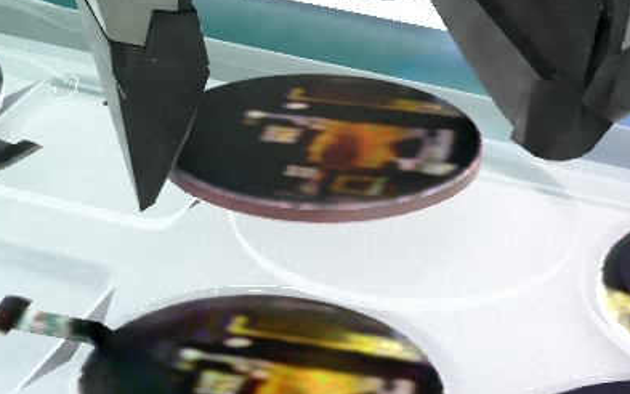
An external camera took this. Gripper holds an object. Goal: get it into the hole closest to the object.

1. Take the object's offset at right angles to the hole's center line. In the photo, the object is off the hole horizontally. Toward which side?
The left side
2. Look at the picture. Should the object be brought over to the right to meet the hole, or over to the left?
right
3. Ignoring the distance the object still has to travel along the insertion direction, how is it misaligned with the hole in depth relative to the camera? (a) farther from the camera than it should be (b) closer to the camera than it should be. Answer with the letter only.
a
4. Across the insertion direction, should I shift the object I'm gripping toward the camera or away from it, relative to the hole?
I should shift it toward the camera.
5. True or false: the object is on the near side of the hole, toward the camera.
False
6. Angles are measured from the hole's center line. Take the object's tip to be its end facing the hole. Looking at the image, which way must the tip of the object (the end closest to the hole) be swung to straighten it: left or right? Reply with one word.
left
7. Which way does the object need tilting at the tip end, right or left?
Left
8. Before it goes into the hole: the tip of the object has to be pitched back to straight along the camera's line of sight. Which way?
Away from the lens
